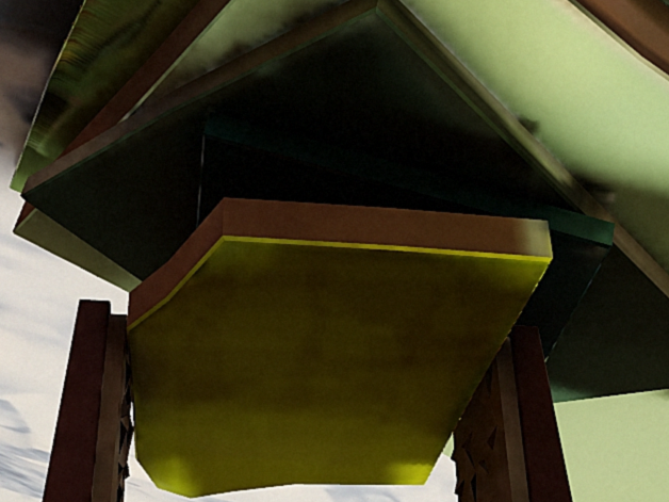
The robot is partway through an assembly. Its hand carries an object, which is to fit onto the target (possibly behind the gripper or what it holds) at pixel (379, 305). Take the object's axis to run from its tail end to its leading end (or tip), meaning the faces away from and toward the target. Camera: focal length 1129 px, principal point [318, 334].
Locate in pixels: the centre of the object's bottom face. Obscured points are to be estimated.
[301, 366]
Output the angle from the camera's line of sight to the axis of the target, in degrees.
61
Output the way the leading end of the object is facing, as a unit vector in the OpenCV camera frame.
[-0.02, -0.87, 0.50]
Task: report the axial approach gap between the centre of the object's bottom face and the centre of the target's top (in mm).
12.3
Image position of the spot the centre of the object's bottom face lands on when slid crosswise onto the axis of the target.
[361, 386]
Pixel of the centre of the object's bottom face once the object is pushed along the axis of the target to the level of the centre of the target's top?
[322, 284]
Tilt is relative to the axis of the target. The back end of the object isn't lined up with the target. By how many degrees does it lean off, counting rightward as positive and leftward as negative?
+13°
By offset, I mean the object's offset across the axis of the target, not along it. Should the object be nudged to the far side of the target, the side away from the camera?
Yes
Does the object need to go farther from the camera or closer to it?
Farther from the camera, by 1.9 mm.
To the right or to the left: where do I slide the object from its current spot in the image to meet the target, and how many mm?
To the right, 8.1 mm
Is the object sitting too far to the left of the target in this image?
Yes
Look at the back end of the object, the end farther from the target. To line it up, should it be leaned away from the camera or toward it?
Away
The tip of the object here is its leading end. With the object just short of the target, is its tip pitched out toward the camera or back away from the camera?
Back away from the camera
